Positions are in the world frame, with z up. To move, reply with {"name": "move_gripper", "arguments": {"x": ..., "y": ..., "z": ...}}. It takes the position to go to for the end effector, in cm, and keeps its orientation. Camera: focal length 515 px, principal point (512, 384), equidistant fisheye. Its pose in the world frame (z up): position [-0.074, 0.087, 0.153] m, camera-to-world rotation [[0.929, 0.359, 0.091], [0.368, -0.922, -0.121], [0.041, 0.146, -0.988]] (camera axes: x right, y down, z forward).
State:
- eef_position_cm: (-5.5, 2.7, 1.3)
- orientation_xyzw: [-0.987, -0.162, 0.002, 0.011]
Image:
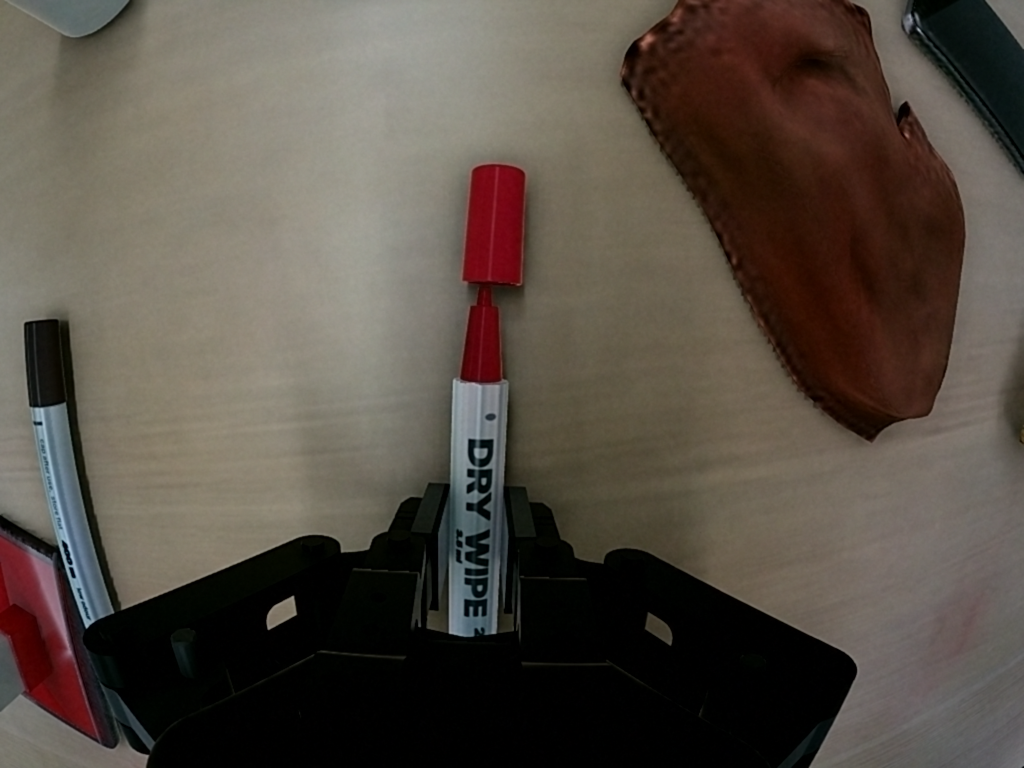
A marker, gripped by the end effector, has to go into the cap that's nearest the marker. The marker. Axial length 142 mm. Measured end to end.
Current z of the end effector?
1.3
